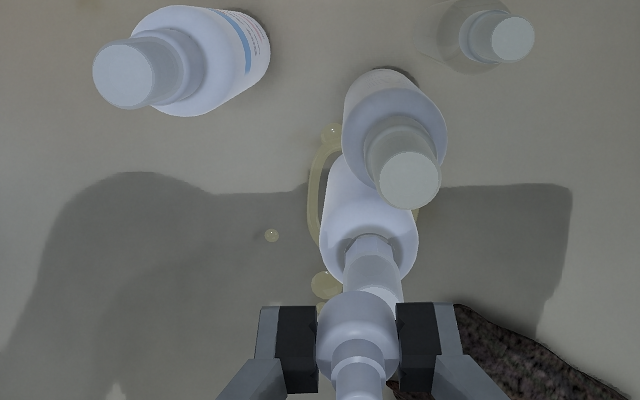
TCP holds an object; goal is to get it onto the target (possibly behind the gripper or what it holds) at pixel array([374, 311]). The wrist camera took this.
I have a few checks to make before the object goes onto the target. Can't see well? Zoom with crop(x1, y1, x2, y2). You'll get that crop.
crop(250, 210, 440, 400)
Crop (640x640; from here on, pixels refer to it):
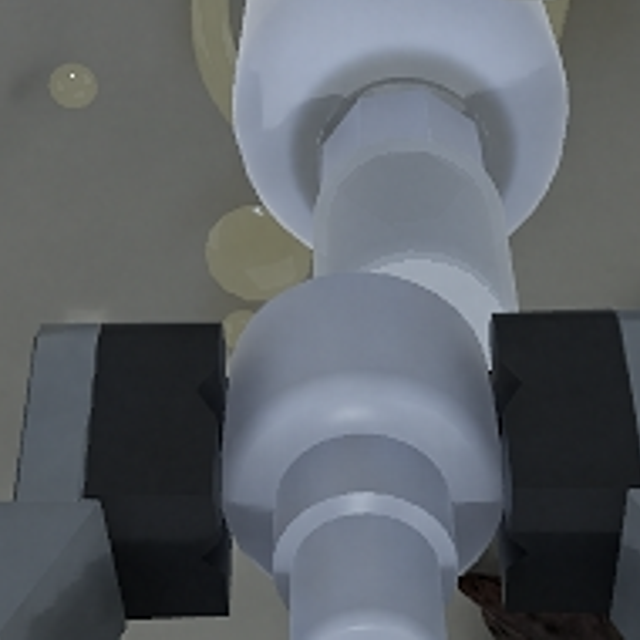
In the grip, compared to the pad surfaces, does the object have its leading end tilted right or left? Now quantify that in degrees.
0°
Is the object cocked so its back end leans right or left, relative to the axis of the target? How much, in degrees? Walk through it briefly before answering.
Leading end at [358, 385]
20 mm back along its center line: [364, 542]
If it were straight, that would be at [360, 531]
The difference has a component of 3.1 px right
At about 13.71 px/mm, that's 3.1 / 13.71 = 0.2 mm
Its back end leans asin(0.2 / 20) = 1° that way, so its leading end points left
So: 1° right
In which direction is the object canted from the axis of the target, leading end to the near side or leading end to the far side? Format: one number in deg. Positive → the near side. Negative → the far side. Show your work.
Leading end at [358, 385]
20 mm back along its center line: [364, 542]
If it were straight, that would be at [360, 531]
The difference has a component of 11.4 px to the far side
At about 11.69 px/mm, that's 11.4 / 11.69 = 1.0 mm
Its back end leans asin(1.0 / 20) = 3° that way, so its leading end points to the near side
So: 3
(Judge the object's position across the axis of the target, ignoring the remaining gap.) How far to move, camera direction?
2.9 mm toward the camera.
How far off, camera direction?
2.9 mm too far from the camera.
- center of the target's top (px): [417, 341]
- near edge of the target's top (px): [414, 253]
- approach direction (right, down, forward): [0.06, -0.31, 0.95]
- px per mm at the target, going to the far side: 10.6
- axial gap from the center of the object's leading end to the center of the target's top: 1.9 mm
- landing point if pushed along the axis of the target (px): [357, 373]
